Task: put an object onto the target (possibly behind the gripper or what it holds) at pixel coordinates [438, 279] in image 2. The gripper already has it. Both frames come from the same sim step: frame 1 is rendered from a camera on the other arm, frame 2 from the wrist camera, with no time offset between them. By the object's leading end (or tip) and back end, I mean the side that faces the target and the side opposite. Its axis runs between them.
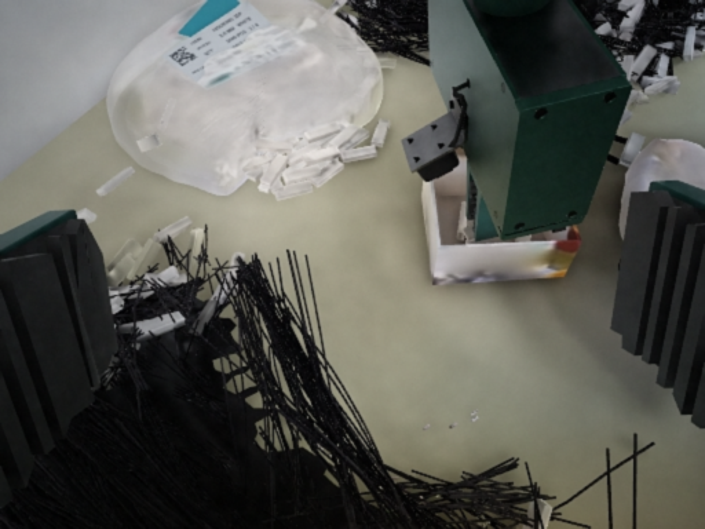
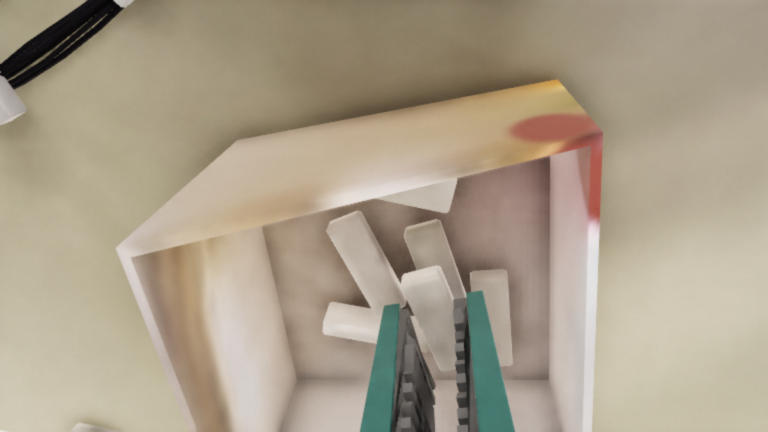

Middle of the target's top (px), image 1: (488, 239)
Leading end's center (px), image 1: (485, 230)
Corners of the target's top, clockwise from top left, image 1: (465, 238), (504, 229), (510, 239), (470, 249)
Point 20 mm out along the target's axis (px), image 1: (492, 222)
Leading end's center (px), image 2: (440, 313)
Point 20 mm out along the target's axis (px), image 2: (437, 322)
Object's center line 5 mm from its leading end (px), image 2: (440, 326)
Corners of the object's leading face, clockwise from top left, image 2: (401, 272), (439, 262), (476, 351), (441, 358)
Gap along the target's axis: 0.0112 m
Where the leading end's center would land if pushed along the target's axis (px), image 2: (440, 289)
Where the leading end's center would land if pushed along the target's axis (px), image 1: (483, 239)
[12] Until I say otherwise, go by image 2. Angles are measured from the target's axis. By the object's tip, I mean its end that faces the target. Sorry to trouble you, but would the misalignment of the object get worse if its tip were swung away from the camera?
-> No
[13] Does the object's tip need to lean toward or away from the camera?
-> It needs to lean away from the camera.
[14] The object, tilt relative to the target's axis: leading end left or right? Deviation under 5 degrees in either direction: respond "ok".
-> ok
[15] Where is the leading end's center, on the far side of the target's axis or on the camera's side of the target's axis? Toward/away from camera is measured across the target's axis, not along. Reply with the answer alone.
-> Far side
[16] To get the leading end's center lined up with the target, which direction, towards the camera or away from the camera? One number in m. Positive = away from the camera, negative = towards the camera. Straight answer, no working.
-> -0.0037
